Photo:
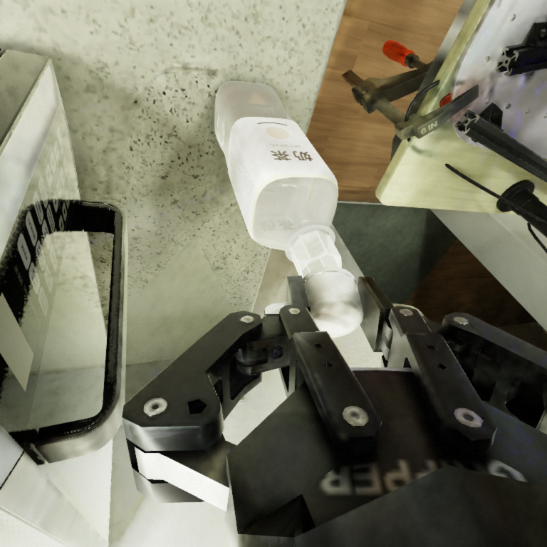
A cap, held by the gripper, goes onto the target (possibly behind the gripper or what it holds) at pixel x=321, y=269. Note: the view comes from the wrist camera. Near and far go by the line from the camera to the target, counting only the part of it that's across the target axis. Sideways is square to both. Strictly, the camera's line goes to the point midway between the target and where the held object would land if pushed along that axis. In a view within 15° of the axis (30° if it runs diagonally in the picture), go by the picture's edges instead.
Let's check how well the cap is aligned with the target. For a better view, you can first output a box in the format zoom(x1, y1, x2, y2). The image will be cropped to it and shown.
zoom(250, 230, 380, 360)
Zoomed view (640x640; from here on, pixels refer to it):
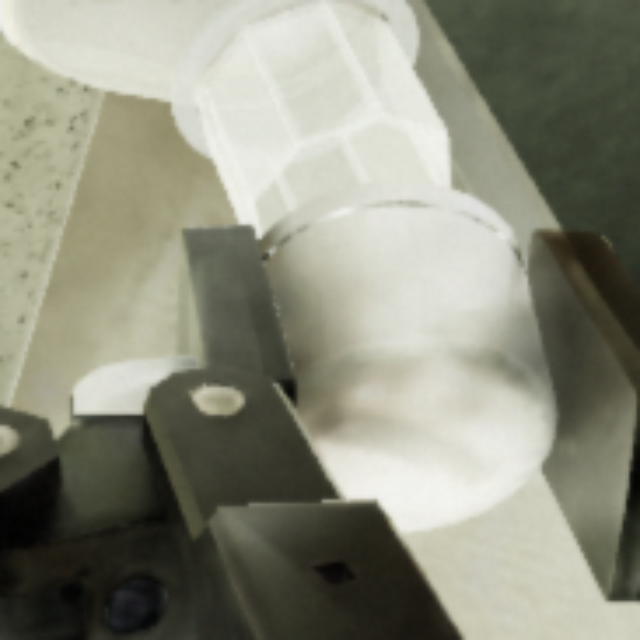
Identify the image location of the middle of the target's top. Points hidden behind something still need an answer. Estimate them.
(350, 195)
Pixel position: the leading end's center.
(379, 282)
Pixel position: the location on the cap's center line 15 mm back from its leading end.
(396, 392)
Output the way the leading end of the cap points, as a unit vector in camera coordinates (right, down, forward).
[0.00, -0.72, 0.70]
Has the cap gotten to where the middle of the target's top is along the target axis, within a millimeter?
no
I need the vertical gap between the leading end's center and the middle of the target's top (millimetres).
13.9
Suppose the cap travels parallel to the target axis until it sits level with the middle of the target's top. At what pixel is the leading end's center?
(334, 189)
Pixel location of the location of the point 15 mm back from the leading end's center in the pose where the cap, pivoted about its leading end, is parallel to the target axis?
(433, 393)
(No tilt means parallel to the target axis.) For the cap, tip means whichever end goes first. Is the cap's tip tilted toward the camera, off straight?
No.
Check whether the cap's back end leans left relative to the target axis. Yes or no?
yes
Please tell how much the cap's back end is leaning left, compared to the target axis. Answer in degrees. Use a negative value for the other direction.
13
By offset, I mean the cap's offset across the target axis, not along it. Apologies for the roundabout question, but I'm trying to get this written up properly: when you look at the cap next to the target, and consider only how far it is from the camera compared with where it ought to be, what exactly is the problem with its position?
It's too close to the camera
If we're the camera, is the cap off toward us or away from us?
toward us
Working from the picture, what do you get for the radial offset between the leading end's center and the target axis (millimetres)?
2.7
